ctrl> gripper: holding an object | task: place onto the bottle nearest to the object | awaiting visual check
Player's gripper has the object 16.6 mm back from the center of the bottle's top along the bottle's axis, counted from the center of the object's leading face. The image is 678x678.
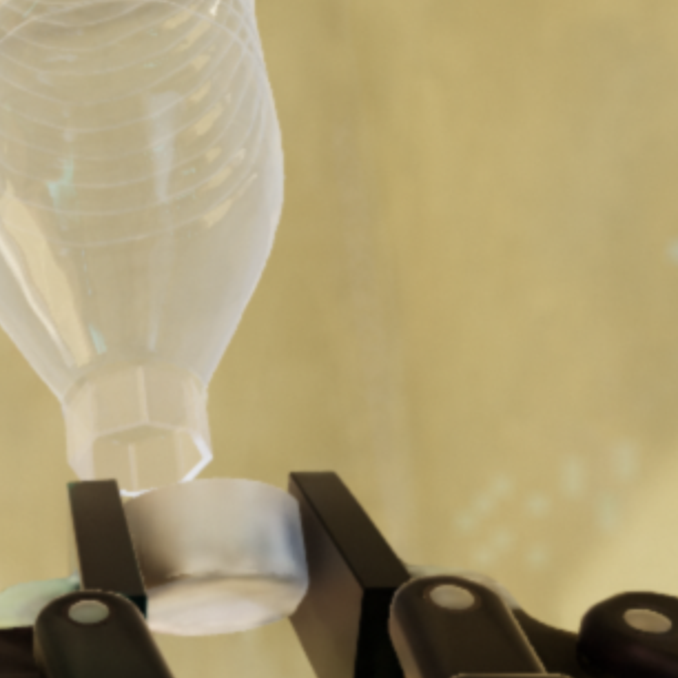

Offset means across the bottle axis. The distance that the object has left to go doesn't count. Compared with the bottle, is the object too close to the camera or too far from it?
Too close

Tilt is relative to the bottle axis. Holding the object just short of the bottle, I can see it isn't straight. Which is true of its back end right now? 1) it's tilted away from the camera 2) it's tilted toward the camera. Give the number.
1

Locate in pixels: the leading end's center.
x=201, y=516

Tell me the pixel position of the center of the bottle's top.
x=139, y=460

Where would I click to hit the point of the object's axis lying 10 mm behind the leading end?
x=208, y=580

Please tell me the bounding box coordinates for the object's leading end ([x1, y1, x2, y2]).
[105, 474, 300, 552]

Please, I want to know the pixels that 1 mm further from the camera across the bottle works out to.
3.3

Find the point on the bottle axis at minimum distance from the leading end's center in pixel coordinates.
x=148, y=551

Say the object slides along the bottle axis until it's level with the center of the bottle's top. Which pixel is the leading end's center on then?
x=190, y=421
